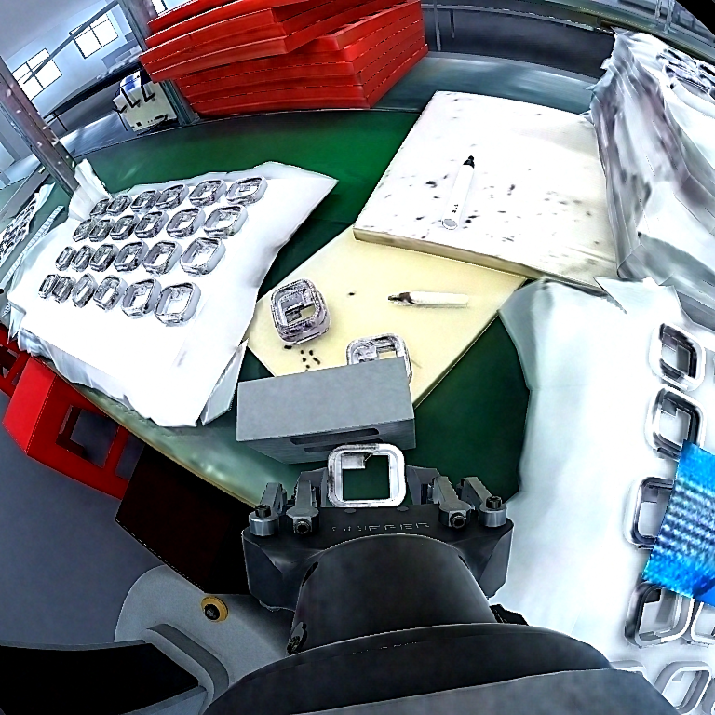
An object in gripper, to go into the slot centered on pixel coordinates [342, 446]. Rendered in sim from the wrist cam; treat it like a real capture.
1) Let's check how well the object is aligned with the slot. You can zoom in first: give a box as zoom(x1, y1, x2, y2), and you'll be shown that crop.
zoom(250, 360, 500, 610)
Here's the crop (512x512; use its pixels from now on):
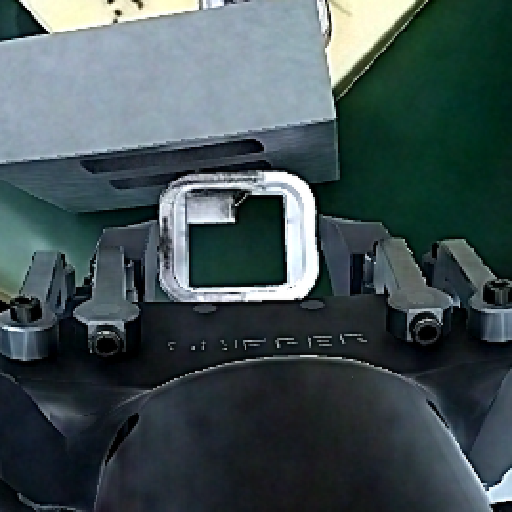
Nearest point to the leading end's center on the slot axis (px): (190, 184)
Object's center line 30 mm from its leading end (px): (238, 265)
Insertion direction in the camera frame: [-0.10, -0.89, 0.45]
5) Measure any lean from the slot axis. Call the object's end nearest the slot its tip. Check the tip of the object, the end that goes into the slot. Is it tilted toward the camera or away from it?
Toward the camera
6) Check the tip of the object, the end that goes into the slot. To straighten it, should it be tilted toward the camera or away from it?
Away from it
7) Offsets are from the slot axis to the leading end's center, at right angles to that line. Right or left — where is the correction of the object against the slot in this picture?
Left
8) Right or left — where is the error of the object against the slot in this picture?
Right
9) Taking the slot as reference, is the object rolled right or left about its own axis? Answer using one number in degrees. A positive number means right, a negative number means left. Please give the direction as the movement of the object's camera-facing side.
+11
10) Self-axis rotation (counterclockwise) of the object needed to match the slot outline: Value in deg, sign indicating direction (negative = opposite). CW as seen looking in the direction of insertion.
+11
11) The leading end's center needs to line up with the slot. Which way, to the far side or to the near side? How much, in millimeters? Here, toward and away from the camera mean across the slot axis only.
Hard to tell from this view: somewhere between 3.0 mm to the far side and 16.0 mm to the far side. I'd look again from closer, or from another side.
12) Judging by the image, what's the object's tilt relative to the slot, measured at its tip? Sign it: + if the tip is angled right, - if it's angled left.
4°
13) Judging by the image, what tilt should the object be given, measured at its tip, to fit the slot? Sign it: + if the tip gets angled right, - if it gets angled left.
-4°
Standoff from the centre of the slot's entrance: 2.7 mm
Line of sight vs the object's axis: 79 degrees
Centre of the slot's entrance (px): (189, 176)
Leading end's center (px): (235, 171)
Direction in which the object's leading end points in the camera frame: [-0.02, -0.91, 0.41]
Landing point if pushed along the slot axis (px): (234, 163)
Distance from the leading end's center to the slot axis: 19.2 mm
